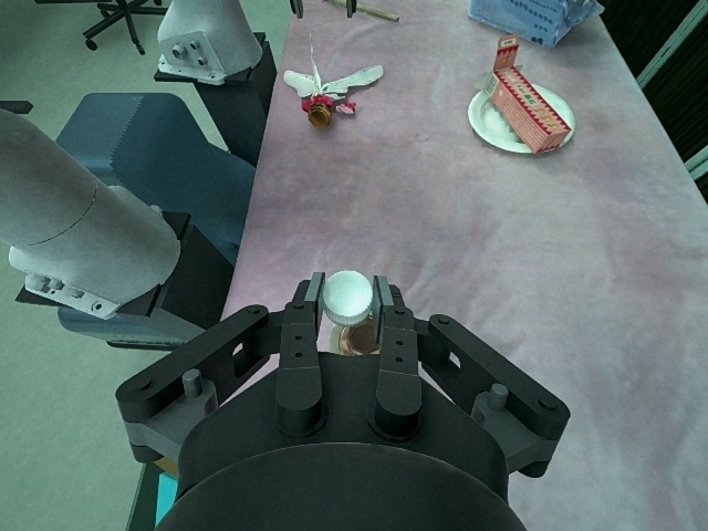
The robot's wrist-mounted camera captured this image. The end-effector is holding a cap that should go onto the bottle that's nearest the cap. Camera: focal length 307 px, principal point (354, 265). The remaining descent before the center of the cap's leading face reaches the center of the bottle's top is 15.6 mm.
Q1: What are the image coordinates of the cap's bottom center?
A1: (347, 303)
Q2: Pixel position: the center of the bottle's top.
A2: (365, 335)
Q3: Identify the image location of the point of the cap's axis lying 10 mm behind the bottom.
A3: (347, 296)
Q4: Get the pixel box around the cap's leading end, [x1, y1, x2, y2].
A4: [323, 281, 371, 327]
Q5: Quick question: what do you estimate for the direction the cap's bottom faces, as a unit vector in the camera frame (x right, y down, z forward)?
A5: [-0.03, 0.49, 0.87]
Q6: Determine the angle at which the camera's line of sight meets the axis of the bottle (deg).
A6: 13
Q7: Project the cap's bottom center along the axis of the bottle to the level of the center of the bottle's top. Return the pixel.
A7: (349, 311)
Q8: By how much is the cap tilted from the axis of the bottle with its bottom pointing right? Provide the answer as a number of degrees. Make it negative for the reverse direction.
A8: -4
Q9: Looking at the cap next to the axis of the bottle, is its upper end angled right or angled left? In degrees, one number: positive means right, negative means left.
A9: 4
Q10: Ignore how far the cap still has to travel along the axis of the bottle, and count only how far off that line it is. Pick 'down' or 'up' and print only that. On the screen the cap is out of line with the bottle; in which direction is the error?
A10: up
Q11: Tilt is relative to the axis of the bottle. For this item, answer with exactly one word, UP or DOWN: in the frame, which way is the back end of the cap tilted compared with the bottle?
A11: UP
